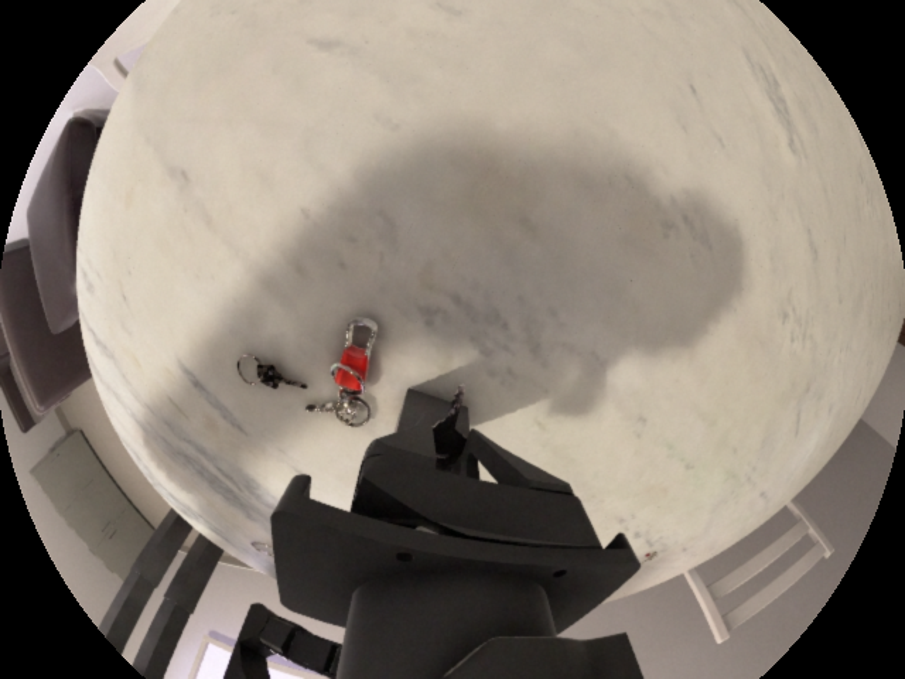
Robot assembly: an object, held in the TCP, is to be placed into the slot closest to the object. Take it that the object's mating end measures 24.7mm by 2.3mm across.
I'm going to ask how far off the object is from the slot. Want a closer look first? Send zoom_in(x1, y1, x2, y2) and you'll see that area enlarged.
zoom_in(380, 340, 530, 490)
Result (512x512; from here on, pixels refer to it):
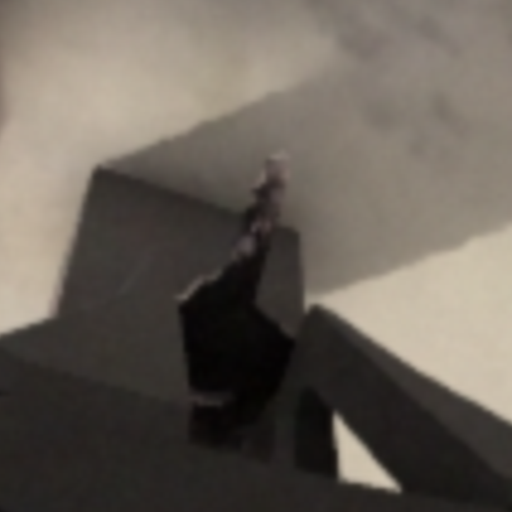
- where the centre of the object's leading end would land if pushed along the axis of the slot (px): (187, 429)
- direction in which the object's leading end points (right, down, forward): [-0.31, 0.95, -0.01]
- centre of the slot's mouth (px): (171, 423)
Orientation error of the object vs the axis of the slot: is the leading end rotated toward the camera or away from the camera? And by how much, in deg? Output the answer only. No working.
toward, 20.5°
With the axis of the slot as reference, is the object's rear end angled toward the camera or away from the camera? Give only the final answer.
away
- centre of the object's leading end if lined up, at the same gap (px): (176, 413)
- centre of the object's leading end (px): (191, 420)
